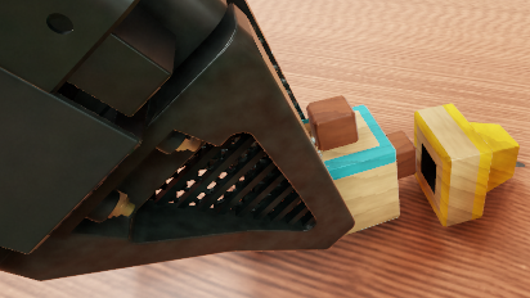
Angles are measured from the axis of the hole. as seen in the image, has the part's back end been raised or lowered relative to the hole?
it's been lowered.

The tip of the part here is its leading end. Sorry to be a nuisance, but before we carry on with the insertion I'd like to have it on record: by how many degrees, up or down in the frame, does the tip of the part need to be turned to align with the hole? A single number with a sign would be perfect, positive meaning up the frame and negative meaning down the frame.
-3.7°

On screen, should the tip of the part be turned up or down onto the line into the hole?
down

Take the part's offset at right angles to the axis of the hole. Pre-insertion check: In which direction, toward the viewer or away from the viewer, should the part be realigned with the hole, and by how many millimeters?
Toward the viewer, 6.7 mm

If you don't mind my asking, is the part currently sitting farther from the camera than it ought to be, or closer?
farther

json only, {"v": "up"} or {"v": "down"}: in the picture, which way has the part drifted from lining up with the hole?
{"v": "up"}
